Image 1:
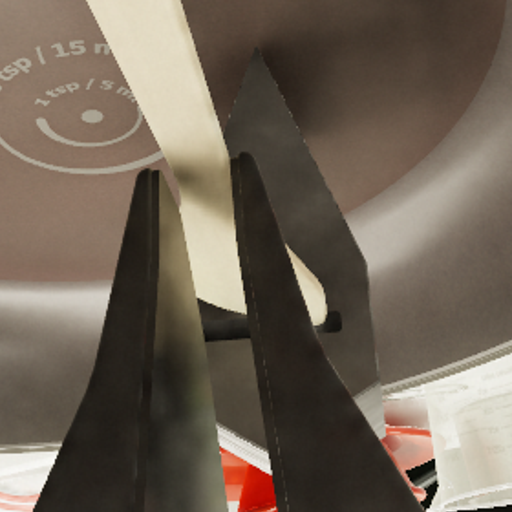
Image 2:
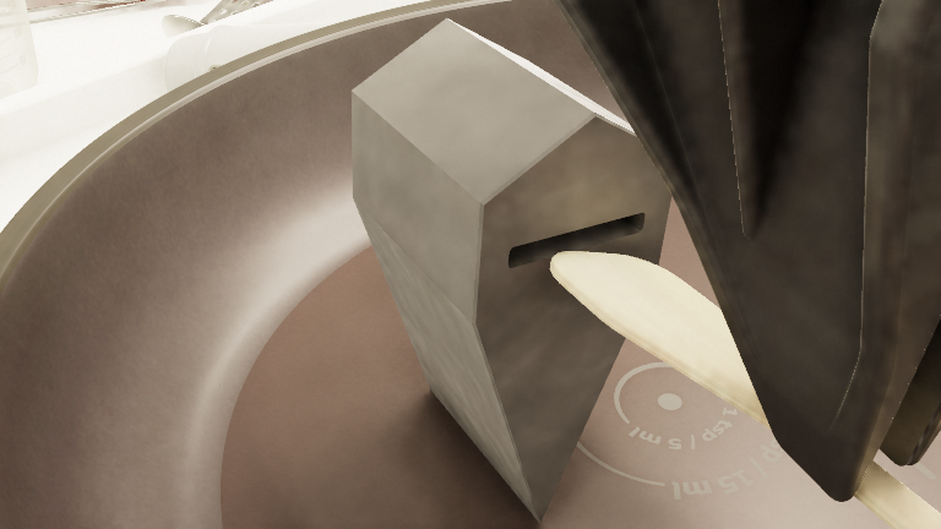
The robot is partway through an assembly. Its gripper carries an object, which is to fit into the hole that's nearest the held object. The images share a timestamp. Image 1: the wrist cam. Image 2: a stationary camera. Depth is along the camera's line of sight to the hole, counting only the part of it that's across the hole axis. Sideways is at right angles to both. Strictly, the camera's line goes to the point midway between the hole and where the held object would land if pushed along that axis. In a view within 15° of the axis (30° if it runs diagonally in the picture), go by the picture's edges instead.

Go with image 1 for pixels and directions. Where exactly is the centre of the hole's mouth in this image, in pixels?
[266, 326]
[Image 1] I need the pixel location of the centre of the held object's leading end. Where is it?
[260, 312]
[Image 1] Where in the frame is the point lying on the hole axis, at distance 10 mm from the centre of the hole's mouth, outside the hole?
[258, 310]
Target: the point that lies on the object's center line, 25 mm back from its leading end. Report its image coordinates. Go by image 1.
[241, 267]
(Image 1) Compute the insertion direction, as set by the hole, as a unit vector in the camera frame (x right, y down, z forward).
[0.20, 0.51, 0.84]
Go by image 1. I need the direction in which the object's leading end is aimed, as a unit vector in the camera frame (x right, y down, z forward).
[0.16, 0.48, 0.86]
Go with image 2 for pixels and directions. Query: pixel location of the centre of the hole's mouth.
[579, 239]
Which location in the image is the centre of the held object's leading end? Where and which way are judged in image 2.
[592, 256]
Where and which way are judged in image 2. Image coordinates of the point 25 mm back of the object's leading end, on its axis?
[681, 328]
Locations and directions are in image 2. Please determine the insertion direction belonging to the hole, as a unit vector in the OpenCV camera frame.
[-0.50, -0.49, 0.71]
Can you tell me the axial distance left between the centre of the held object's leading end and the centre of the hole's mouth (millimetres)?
4
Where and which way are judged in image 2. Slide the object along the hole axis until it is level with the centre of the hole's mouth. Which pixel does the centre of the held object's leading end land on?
[581, 247]
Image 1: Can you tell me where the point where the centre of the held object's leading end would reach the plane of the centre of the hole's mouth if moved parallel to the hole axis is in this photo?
[262, 318]
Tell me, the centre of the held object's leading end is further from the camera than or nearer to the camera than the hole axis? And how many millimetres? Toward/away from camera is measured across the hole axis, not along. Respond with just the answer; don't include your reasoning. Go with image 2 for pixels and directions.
2 mm further
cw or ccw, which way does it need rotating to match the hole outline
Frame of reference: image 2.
ccw
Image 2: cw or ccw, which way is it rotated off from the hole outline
cw
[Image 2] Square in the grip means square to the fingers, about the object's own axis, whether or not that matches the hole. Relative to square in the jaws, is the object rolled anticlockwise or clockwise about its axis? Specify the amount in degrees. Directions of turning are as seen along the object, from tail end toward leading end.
21.8° clockwise
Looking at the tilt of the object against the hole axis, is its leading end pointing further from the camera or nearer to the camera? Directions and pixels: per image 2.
further
